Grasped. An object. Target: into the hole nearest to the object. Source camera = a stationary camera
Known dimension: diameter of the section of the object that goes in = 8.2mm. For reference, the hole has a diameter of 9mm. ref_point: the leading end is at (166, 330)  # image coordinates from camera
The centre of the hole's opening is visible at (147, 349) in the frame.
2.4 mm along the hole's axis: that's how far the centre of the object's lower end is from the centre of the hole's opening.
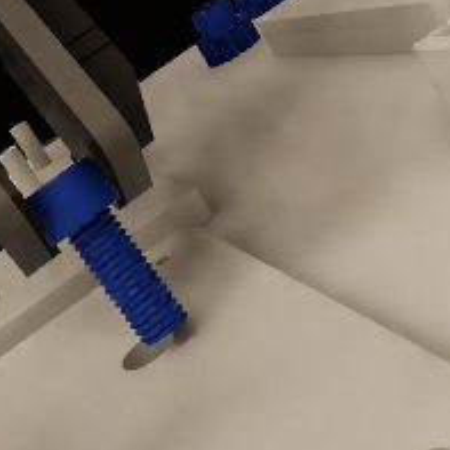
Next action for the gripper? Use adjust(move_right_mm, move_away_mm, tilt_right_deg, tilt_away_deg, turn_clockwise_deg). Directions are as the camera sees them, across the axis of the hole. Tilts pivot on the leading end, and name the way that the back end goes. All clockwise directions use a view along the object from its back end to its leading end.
adjust(-4.0, 3.8, 2, -13, 0)

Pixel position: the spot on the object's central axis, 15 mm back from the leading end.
(107, 249)

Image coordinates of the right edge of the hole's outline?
(171, 332)

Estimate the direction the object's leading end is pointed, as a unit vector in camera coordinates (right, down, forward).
[0.59, 0.81, 0.01]

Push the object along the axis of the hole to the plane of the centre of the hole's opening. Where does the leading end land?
(174, 342)

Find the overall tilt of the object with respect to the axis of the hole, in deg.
13
